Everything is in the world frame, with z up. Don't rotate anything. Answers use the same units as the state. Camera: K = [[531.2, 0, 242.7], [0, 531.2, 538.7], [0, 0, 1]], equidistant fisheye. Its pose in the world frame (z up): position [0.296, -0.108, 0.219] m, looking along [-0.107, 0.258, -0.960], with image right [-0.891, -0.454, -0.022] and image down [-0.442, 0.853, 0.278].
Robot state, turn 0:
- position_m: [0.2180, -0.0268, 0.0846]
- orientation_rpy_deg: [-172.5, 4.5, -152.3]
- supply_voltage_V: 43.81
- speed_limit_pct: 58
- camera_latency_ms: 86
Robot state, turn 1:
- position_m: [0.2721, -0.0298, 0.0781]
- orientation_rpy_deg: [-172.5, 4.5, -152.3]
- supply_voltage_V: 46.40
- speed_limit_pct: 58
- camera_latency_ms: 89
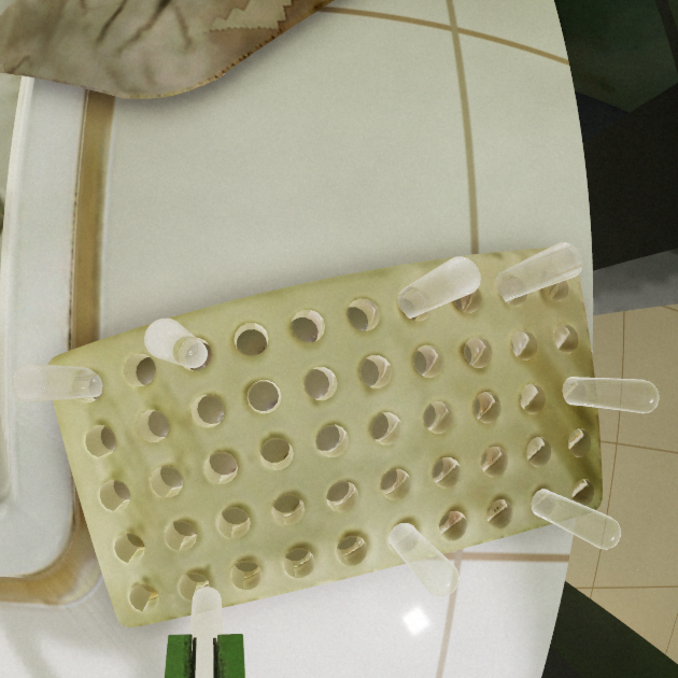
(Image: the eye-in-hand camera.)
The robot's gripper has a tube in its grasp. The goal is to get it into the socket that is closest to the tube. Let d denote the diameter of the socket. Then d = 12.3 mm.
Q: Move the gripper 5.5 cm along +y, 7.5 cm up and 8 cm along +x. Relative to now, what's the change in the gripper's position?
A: [0.0800, 0.0550, 0.0750]
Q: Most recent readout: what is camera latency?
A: 89 ms
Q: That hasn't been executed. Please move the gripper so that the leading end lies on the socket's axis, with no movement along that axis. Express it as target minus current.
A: [0.0065, -0.0012, 0.0000]
